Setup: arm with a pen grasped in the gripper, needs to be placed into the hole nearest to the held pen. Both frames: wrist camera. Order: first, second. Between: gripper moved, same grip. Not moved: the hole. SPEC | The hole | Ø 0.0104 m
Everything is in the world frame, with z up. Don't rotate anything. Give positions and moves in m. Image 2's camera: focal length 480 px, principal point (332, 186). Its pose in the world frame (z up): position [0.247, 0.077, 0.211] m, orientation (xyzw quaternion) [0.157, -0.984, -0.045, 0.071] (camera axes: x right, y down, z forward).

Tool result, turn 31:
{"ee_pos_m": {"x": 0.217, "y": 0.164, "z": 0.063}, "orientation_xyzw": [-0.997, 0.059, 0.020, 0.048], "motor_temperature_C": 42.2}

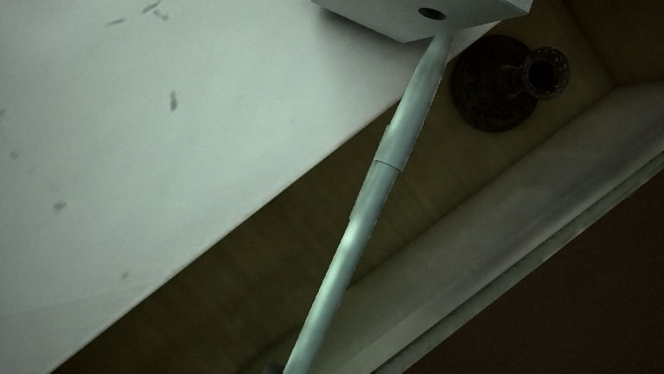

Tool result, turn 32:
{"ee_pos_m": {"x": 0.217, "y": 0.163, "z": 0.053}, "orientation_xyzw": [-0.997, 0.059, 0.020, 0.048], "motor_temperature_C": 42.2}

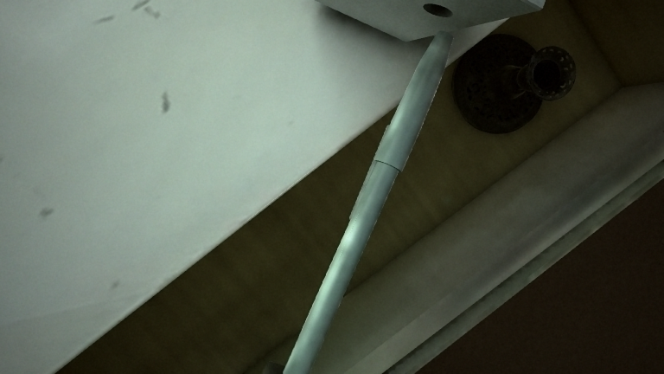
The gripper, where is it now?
{"x": 0.217, "y": 0.163, "z": 0.053}
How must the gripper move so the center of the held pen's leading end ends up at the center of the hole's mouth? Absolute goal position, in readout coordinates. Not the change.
{"x": 0.224, "y": 0.158, "z": 0.059}
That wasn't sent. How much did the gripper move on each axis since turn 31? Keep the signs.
{"x": 0.000, "y": -0.001, "z": -0.010}
